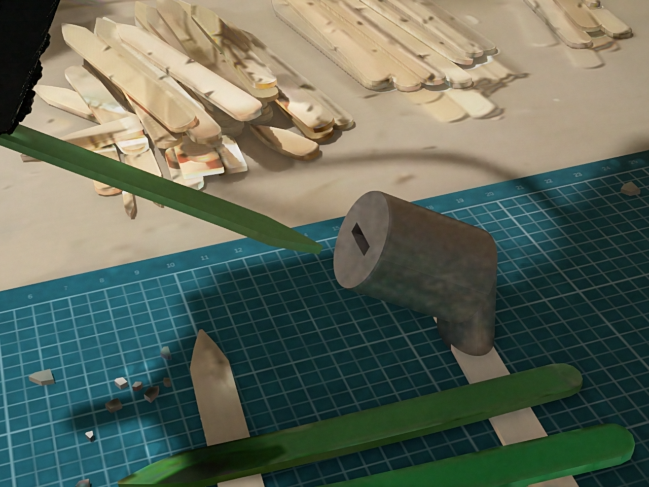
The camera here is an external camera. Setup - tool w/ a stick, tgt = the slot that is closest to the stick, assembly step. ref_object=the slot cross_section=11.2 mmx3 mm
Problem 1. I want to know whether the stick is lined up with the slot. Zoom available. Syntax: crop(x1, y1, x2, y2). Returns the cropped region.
crop(200, 140, 460, 400)
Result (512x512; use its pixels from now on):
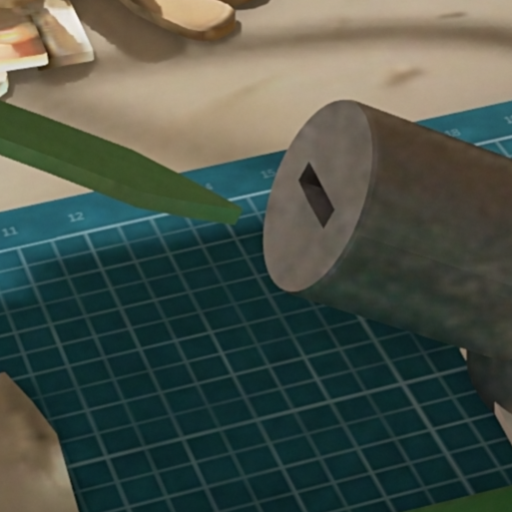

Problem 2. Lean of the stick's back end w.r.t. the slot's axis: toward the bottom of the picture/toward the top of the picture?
up

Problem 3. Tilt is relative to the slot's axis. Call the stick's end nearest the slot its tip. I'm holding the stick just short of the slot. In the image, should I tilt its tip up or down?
Up

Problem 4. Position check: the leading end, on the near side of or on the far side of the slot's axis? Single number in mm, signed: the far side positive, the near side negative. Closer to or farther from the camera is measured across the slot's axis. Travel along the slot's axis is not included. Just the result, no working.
6.4

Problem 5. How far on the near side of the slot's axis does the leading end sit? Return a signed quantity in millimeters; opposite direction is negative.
-6.4

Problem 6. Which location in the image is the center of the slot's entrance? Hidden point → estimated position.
(315, 195)

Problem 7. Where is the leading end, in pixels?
(238, 216)

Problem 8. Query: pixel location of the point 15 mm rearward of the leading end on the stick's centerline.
(129, 176)

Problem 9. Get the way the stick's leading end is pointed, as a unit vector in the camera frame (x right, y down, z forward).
[0.85, 0.31, 0.42]

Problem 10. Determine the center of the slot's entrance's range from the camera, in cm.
25.0 cm

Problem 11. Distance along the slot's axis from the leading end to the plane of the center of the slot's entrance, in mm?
5.7 mm

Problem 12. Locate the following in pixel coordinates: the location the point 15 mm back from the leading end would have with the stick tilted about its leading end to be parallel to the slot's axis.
(128, 179)

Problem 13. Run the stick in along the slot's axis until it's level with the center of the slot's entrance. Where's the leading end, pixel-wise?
(278, 229)
